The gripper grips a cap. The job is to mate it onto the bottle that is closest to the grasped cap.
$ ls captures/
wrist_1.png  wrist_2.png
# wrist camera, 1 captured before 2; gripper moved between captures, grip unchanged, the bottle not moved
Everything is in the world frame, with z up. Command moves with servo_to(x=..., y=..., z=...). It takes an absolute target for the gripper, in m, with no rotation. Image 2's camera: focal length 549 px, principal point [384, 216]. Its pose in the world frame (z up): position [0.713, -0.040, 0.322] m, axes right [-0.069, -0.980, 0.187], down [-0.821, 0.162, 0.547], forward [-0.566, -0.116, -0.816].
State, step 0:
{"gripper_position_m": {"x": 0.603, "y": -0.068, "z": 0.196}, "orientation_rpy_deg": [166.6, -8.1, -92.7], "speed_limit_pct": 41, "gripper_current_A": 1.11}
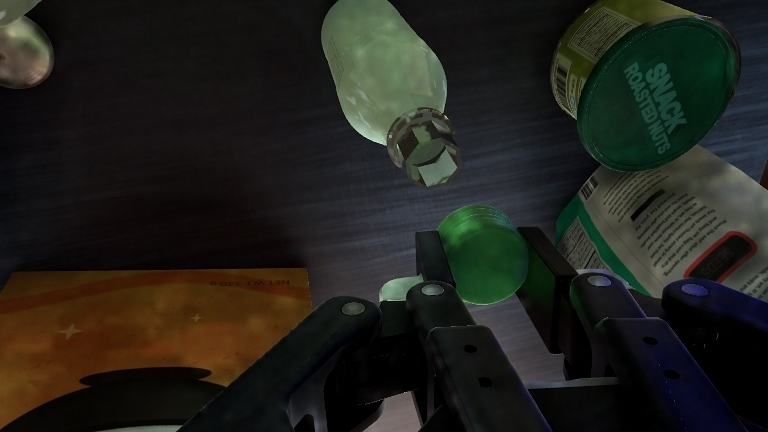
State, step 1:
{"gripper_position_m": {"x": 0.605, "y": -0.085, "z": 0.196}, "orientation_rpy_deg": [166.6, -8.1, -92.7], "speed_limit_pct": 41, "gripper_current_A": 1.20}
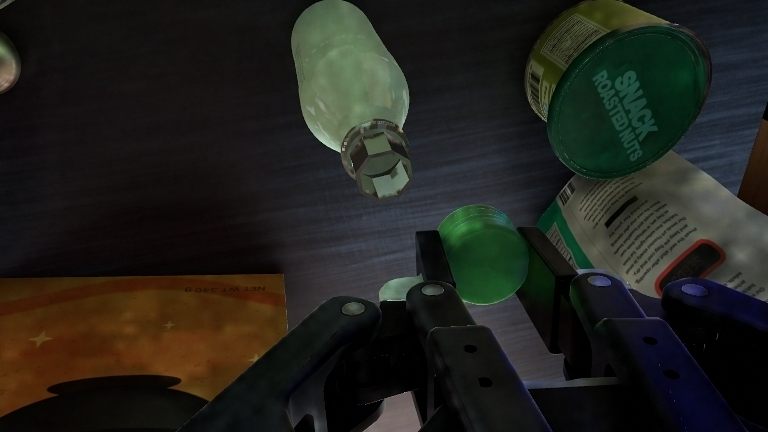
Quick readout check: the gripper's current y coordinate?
-0.085 m

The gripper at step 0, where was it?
{"x": 0.603, "y": -0.068, "z": 0.196}

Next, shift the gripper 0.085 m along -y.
servo_to(x=0.605, y=-0.170, z=0.196)
